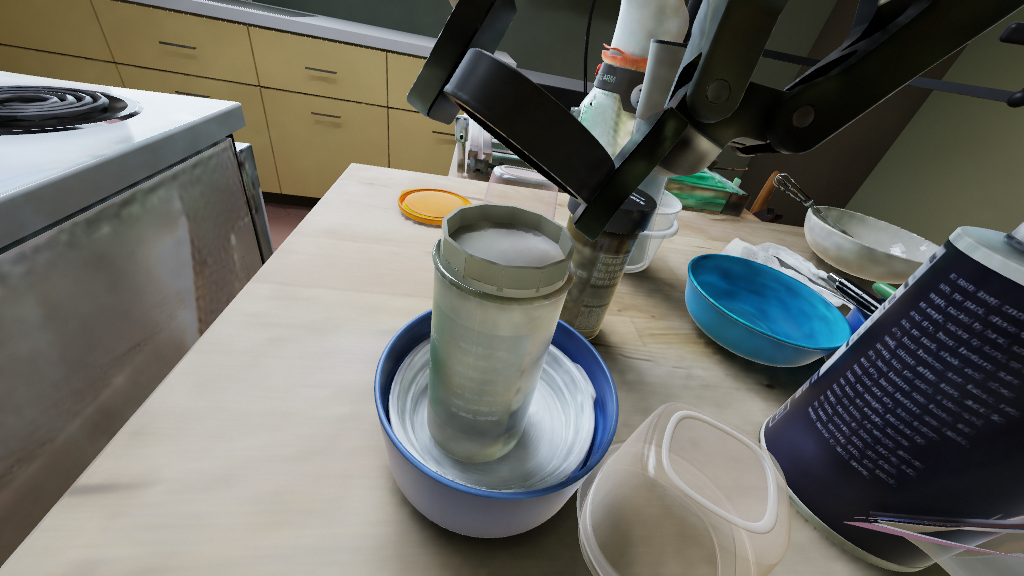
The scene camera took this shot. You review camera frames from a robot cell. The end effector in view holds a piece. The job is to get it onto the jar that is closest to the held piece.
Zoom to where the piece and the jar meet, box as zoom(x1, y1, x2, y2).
zoom(380, 30, 700, 350)
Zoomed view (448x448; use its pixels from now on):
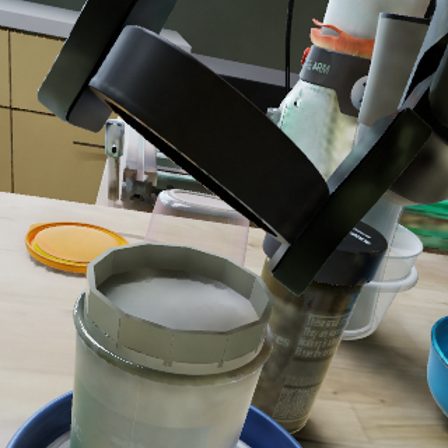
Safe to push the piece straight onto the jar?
Not yet. Swing the piece's upper end 26 deg left and 19 deg closer to the camera, pivoting on its lower end. Shift the piece 1.8 mm right and 0.8 mm farther from the camera. Then guide it straight on.
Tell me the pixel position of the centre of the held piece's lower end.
(193, 172)
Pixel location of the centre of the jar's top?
(181, 281)
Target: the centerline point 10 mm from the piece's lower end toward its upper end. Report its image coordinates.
(224, 129)
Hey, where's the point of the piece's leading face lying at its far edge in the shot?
(181, 169)
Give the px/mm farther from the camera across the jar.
2.0
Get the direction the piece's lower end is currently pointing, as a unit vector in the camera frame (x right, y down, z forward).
[-0.60, 0.76, 0.24]
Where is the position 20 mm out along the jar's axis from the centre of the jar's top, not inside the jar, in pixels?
(197, 197)
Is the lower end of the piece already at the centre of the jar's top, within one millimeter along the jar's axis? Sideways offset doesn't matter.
no
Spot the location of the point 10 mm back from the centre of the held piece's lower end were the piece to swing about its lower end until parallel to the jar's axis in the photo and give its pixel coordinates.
(203, 119)
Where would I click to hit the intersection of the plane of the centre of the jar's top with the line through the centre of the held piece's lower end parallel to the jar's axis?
(173, 282)
